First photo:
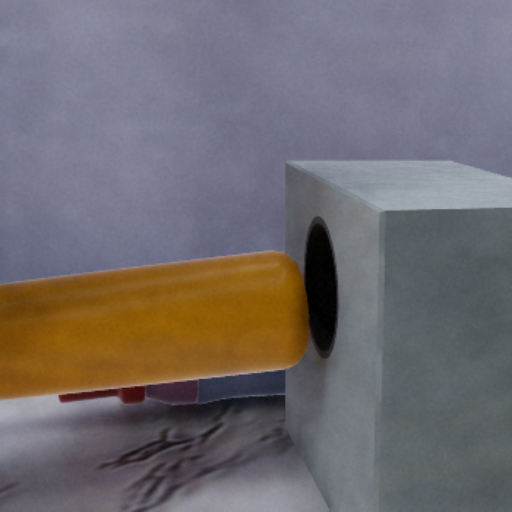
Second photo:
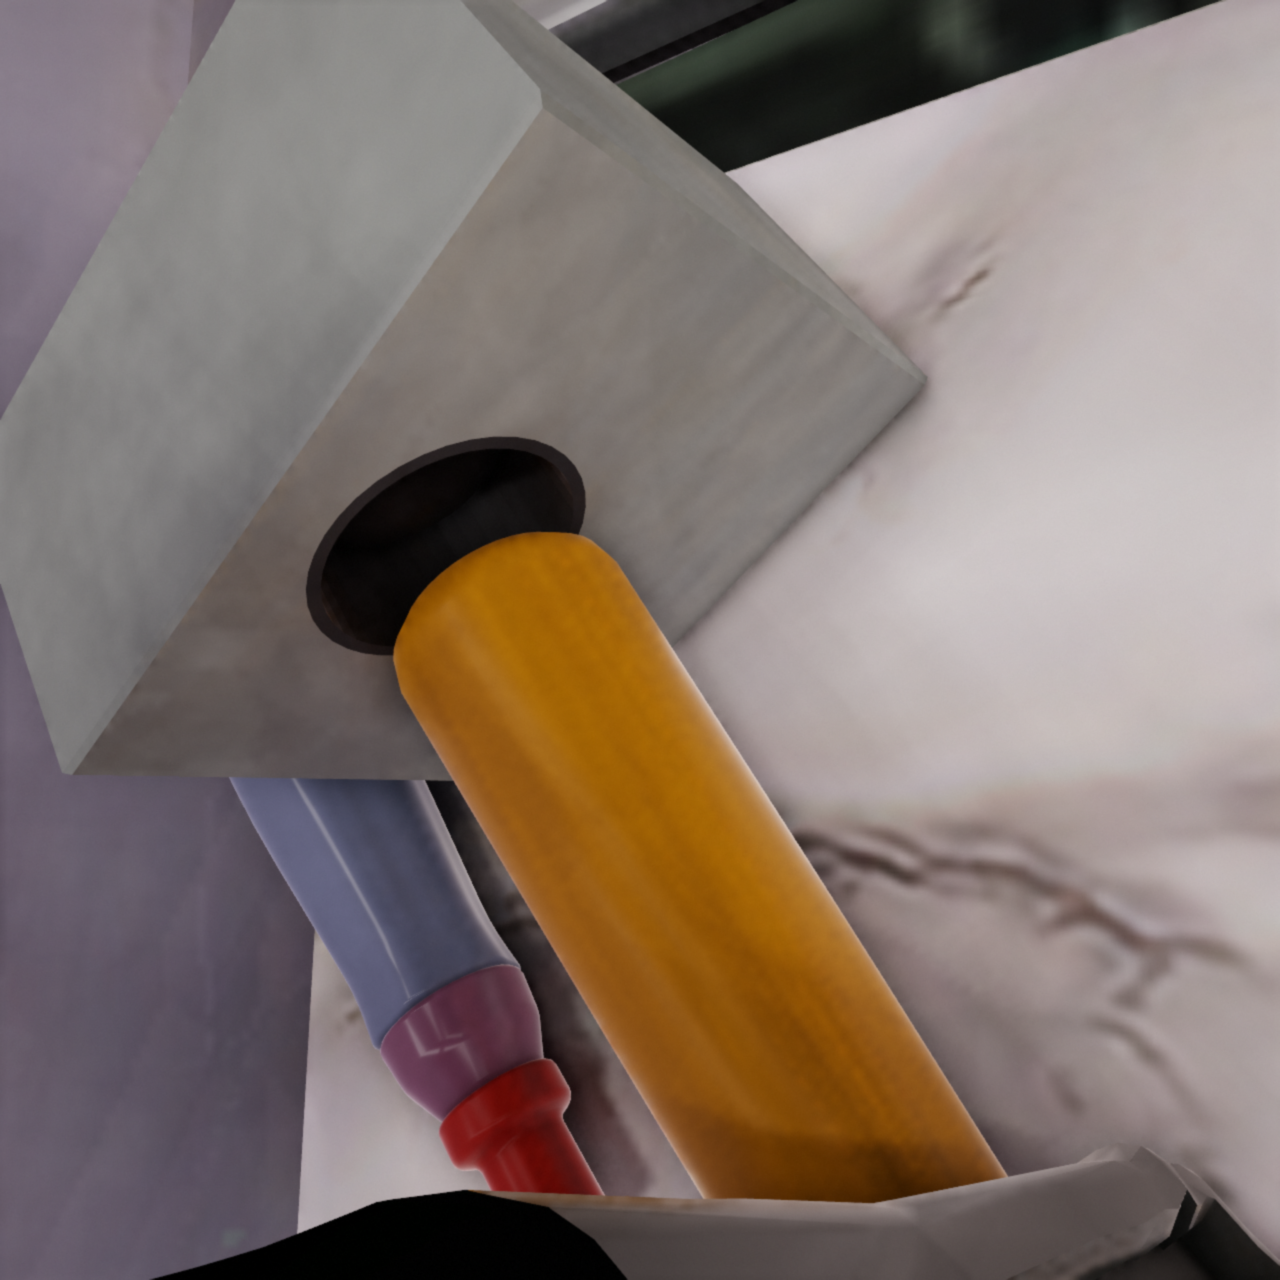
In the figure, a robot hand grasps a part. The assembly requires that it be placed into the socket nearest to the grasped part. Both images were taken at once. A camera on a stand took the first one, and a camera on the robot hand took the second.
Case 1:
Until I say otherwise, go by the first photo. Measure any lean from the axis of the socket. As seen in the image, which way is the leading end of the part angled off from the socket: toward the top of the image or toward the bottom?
top
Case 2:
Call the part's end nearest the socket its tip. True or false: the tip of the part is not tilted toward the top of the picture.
False
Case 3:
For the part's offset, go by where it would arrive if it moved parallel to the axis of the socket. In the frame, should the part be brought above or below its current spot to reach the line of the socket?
Above
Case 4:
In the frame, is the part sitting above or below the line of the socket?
Below
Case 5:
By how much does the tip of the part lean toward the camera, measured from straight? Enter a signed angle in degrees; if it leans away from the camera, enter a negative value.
2°
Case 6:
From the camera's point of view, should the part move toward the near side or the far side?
Toward the near side.
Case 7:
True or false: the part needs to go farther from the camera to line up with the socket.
False
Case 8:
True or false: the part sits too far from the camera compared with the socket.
True
